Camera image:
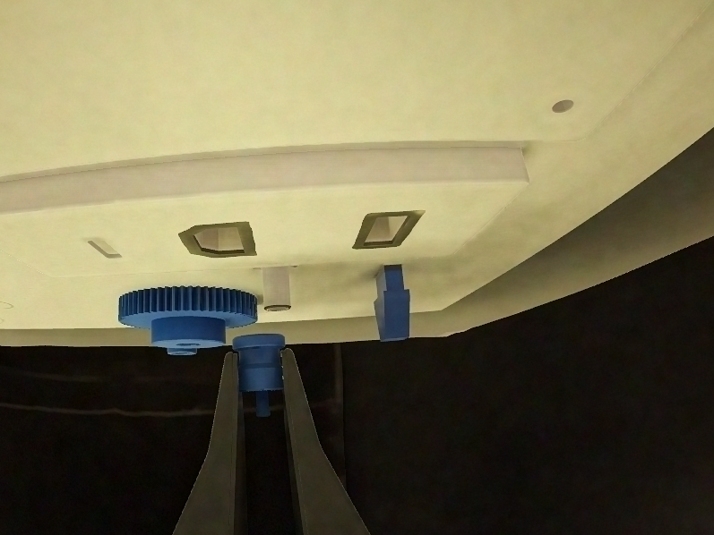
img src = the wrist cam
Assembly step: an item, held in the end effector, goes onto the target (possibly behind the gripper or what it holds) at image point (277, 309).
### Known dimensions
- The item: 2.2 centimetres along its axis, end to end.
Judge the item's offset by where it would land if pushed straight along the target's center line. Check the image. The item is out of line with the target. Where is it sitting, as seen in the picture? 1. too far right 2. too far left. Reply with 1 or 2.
2

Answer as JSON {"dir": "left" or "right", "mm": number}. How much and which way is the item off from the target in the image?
{"dir": "left", "mm": 6}

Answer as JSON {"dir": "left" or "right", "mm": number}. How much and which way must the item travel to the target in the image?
{"dir": "right", "mm": 6}

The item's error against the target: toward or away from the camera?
Toward
